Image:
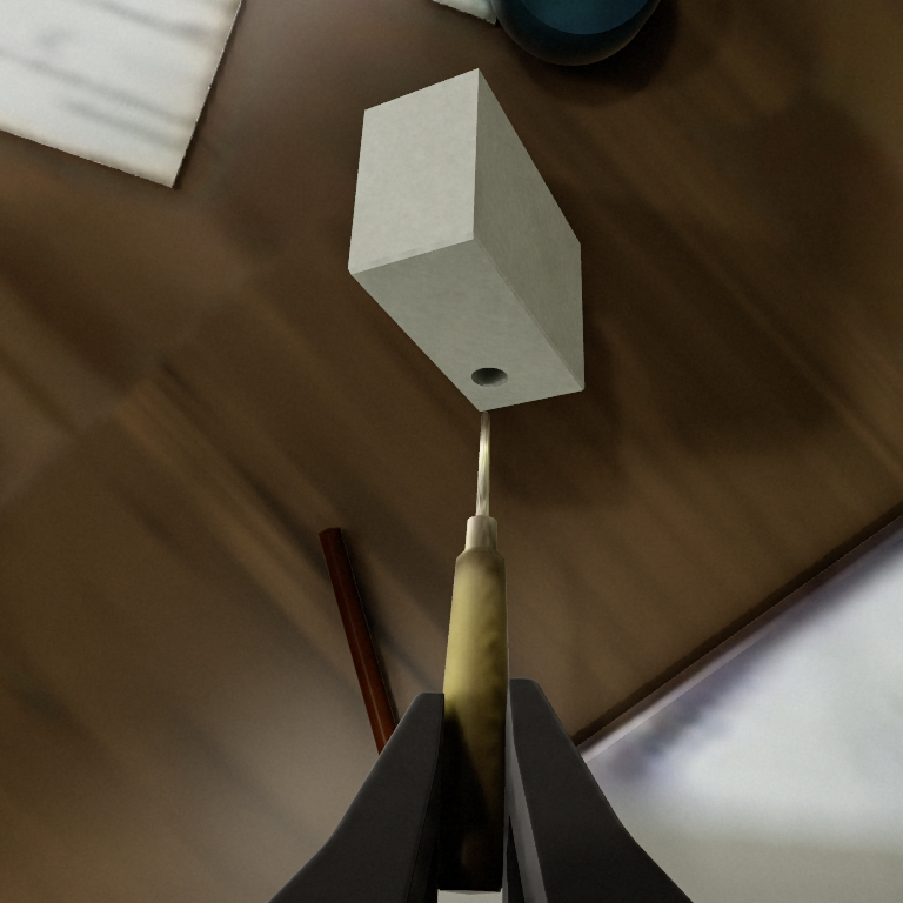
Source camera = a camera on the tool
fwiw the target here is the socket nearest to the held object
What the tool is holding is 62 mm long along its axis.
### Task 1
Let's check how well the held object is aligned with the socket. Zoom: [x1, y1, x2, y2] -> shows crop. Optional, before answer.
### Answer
[350, 230, 730, 610]
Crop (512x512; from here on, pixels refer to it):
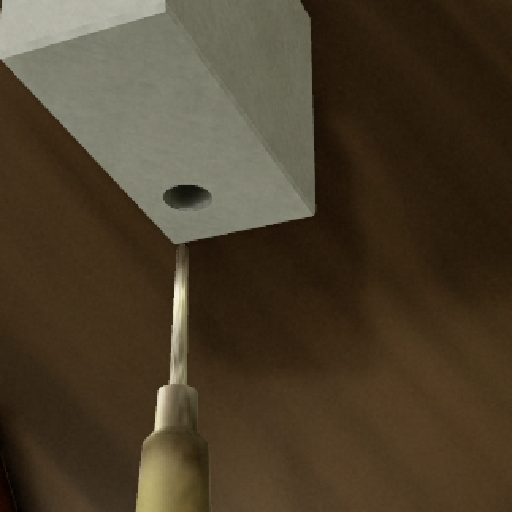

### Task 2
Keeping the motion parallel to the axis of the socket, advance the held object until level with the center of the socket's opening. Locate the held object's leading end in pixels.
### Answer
[184, 171]

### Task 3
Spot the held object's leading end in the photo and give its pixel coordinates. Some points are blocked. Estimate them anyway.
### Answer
[182, 242]

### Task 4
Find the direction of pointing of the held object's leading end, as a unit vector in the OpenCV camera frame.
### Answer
[0.04, -0.90, 0.43]

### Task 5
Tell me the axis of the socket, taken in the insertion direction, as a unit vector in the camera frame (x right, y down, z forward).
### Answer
[0.04, -0.89, 0.45]

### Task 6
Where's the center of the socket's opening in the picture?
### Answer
[187, 198]

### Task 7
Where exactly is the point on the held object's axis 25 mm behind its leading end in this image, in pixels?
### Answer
[175, 473]

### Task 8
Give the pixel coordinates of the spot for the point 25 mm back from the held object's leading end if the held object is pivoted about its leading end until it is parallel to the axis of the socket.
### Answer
[177, 471]

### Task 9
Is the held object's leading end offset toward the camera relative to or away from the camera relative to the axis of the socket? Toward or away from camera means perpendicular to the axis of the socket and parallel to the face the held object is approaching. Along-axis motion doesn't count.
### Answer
toward

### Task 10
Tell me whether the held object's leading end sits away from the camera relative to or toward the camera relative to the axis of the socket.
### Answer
toward

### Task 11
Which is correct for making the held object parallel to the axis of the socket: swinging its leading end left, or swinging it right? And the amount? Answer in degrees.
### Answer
0°
